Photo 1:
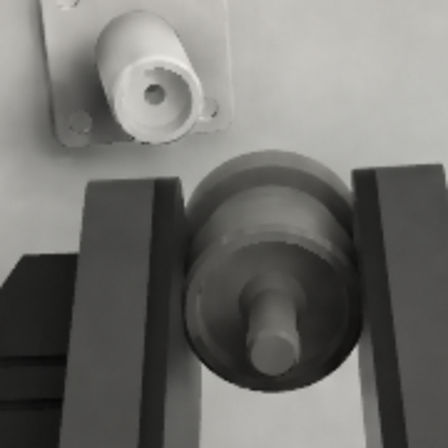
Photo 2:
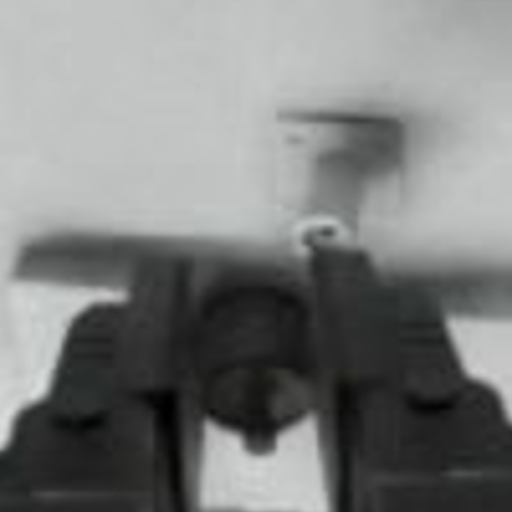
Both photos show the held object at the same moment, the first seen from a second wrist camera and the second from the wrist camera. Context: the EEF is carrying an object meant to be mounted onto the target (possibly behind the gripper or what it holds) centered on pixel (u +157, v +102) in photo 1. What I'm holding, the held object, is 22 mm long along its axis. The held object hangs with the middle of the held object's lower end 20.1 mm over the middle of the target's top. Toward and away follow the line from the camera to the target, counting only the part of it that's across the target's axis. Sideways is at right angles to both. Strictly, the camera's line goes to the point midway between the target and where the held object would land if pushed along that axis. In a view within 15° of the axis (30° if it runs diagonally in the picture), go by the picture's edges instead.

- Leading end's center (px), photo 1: (272, 235)
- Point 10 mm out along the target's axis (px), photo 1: (172, 139)
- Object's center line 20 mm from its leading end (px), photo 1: (272, 342)
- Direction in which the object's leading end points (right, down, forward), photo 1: [-0.03, -0.45, 0.89]
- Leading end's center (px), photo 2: (254, 309)
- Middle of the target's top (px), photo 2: (325, 240)
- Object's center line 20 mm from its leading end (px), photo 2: (259, 433)
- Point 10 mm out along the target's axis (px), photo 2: (316, 290)
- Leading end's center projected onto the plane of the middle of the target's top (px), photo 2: (277, 205)
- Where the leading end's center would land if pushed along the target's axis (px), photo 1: (231, 151)
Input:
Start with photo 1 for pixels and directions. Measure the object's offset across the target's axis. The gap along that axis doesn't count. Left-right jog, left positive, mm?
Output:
4.2 mm
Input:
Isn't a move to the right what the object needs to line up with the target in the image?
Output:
No
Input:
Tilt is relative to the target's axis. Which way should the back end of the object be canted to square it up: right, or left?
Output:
It should be canted right.
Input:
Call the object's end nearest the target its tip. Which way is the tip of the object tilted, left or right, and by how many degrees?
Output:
Right, 9.5 degrees
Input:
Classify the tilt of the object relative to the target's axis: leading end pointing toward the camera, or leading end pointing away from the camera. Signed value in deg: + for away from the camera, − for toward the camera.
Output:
4.2
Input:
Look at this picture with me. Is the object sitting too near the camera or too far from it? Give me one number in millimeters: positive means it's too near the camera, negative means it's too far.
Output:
-7.1 mm
